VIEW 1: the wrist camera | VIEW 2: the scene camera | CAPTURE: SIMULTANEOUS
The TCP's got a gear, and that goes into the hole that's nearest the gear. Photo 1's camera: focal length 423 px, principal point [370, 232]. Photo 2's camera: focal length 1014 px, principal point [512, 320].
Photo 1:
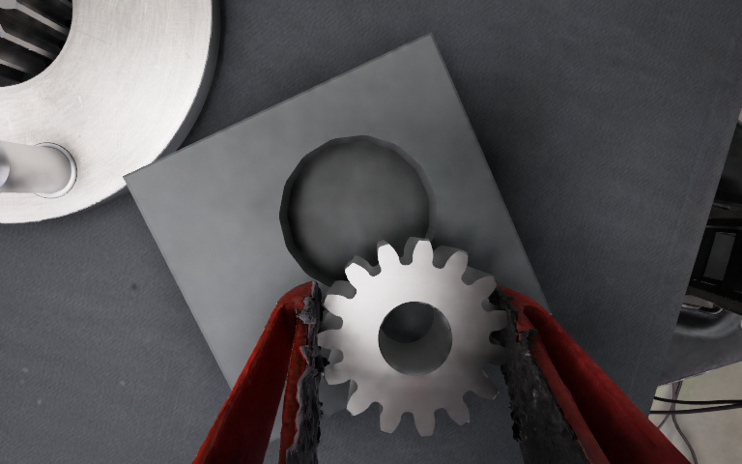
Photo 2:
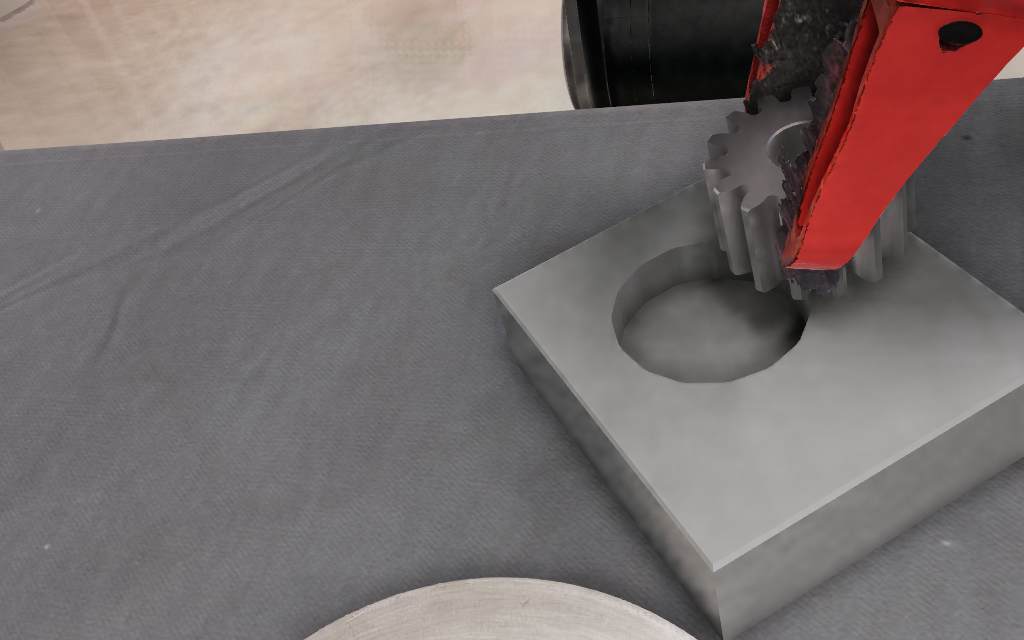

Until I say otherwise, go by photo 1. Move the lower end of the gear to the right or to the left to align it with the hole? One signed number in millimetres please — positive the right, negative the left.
-12.8

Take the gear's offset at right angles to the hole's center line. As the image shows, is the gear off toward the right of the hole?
Yes

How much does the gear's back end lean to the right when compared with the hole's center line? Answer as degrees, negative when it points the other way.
-1

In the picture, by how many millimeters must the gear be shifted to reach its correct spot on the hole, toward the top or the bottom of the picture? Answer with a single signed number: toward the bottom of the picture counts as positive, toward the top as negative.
-26.8 mm

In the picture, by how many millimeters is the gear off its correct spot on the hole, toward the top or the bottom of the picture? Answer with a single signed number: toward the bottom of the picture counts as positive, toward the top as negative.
+26.8 mm

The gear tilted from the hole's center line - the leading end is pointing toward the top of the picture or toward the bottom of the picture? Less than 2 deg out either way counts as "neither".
Down

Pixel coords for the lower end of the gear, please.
[405, 314]

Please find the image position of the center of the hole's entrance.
[358, 215]

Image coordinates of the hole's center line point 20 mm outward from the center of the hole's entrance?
[357, 219]

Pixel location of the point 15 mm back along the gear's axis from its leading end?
[410, 327]

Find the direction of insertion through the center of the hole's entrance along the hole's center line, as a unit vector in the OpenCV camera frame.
[-0.02, -0.09, 1.00]

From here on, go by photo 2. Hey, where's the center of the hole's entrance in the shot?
[708, 308]

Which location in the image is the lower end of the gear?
[814, 230]

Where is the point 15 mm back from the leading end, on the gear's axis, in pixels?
[808, 181]

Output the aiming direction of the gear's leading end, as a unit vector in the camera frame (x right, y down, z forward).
[0.30, 0.64, 0.71]

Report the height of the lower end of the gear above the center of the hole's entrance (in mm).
5.4

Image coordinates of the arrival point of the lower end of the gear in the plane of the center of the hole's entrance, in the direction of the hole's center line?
[814, 247]

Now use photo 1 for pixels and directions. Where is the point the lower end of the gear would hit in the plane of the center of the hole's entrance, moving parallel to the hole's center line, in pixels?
[403, 309]
